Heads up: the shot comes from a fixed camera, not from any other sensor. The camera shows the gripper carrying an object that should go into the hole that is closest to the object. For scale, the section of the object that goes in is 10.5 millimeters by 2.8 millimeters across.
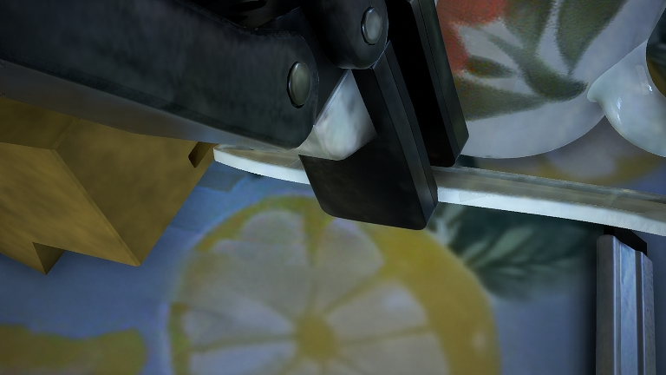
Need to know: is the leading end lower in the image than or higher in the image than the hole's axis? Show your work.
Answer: Leading end at (215, 151), hole at (205, 143)
Gap along the axis ≈ 2.2 mm
Pushed straight in, it lands at (207, 150)
Its miss has a component of 7.1 px down in the image
Scale that way ≈ 4.76 px/mm
Offset = 7.1 / 4.76 = 1.5 mm
So: Lower

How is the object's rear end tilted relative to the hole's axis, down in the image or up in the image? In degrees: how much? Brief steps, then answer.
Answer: Leading end at (215, 151)
50 mm back along its center line: (433, 182)
If it were straight, that would be at (433, 181)
The difference has a component of 0.6 px down in the image
At about 5.55 px/mm, that's 0.6 / 5.55 = 0.1 mm
Its rear end leans asin(0.1 / 50) = 0° that way
So: 0°

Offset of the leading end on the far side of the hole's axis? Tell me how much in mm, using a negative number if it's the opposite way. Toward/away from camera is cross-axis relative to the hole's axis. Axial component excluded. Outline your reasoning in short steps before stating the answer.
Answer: Leading end at (215, 151), hole at (205, 143)
Gap along the axis ≈ 2.2 mm
Pushed straight in, it lands at (207, 150)
Its miss has a component of 3.3 px away from the camera
Scale that way ≈ 3.01 px/mm
Offset = 3.3 / 3.01 = 1.1 mm
So: 1.1

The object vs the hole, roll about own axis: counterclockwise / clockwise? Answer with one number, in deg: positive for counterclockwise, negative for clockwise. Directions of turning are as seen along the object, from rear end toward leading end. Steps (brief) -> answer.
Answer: Across its leading end, its midline runs from (214, 145) to (216, 158)
Matched to the hole, that would run from (213, 147) to (218, 156)
So it's rolled about 25° clockwise
So: -25

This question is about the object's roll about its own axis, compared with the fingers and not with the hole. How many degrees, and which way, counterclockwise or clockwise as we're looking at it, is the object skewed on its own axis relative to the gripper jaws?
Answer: 25 degrees clockwise
